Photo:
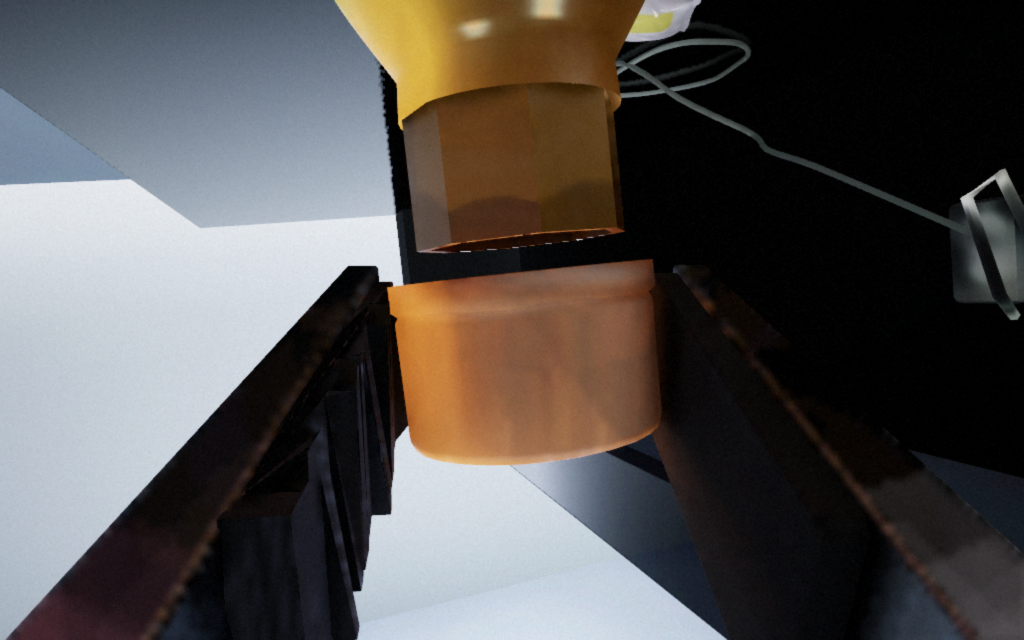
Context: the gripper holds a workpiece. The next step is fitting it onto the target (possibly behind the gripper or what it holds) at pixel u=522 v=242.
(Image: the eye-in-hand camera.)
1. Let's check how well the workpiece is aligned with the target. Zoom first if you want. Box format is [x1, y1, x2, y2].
[240, 120, 660, 540]
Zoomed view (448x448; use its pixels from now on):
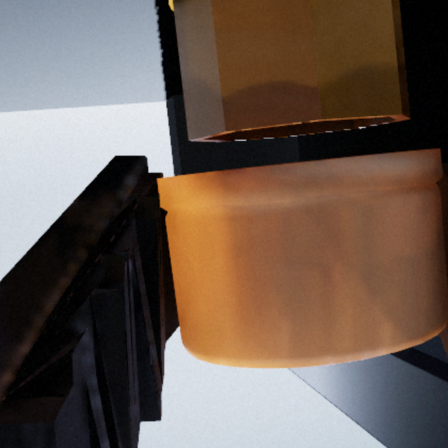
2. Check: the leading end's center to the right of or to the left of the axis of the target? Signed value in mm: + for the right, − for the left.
-0.7
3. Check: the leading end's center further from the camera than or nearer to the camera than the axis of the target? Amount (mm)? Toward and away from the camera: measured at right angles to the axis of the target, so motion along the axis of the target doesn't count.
Unclear from this view: somewhere between 11.0 mm nearer and 0.0 mm. A closer look or another angle would help.
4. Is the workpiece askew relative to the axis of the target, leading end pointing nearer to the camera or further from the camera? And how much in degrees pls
0°
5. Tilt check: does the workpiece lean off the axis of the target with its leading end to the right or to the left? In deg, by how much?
0°
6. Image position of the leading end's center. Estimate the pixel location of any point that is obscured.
(297, 164)
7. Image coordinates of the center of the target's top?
(301, 130)
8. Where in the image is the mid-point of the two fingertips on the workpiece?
(304, 235)
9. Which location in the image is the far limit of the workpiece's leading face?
(298, 165)
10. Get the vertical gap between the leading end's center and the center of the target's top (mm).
3.8 mm
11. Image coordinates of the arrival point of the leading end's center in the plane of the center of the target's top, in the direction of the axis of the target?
(294, 130)
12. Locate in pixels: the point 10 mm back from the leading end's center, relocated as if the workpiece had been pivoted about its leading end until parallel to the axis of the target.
(306, 253)
